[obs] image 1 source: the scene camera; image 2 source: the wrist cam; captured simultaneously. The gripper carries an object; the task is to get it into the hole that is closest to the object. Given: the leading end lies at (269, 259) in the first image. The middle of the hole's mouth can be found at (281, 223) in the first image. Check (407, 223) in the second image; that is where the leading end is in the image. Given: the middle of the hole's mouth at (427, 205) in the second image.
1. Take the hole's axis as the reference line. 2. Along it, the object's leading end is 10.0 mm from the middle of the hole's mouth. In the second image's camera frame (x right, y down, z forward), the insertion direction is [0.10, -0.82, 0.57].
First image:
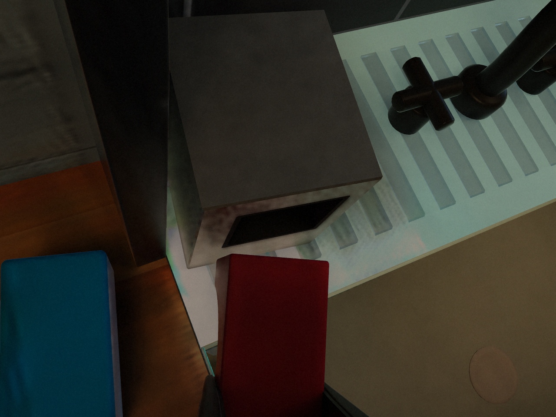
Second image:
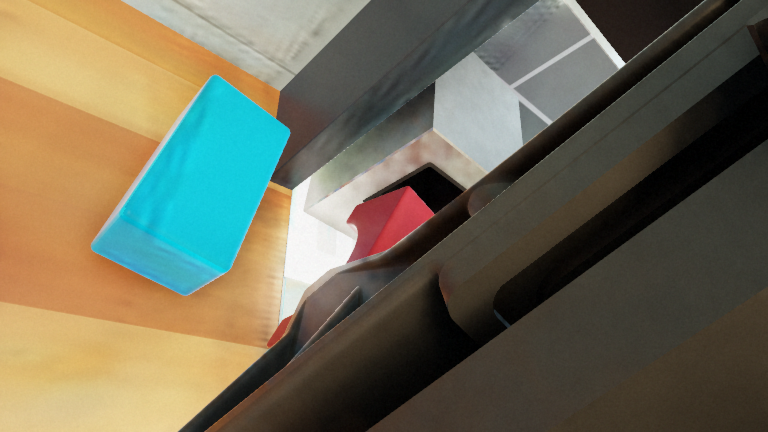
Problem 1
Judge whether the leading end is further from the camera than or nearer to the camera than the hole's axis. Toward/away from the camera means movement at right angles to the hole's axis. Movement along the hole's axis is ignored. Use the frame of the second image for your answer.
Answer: nearer
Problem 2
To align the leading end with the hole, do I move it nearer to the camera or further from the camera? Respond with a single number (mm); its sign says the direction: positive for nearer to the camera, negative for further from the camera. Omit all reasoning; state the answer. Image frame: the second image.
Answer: -2
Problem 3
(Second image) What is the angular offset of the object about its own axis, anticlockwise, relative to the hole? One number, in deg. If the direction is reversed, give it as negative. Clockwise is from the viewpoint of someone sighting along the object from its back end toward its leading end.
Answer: -1
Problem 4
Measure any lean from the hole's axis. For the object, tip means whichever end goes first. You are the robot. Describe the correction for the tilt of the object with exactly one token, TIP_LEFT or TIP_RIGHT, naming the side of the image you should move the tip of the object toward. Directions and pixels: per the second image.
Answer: TIP_LEFT
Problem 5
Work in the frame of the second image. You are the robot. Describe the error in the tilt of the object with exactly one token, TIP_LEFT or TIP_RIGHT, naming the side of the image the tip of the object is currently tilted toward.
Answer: TIP_RIGHT
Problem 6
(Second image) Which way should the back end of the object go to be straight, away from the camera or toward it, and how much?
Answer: Away from the camera, 4 degrees.
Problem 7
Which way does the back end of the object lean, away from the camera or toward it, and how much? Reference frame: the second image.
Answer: Toward the camera, 4 degrees.
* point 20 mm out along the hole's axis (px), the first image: (298, 283)
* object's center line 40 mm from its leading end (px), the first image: (261, 392)
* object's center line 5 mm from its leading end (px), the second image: (402, 233)
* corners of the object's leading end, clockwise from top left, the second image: (356, 204), (409, 183), (463, 243), (406, 256)
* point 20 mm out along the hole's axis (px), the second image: (425, 251)
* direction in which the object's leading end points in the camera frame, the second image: [0.41, -0.71, 0.57]
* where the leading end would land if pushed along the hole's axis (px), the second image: (409, 201)
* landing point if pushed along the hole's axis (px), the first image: (261, 230)
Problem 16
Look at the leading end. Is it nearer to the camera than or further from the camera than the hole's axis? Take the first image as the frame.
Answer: further
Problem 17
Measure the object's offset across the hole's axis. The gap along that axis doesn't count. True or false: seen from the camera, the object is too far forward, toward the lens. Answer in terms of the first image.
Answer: False
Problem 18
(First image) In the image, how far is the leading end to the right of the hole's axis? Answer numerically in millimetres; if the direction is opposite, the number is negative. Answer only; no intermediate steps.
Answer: -7
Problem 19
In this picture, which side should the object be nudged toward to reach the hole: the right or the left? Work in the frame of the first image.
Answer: It should be nudged toward the right.
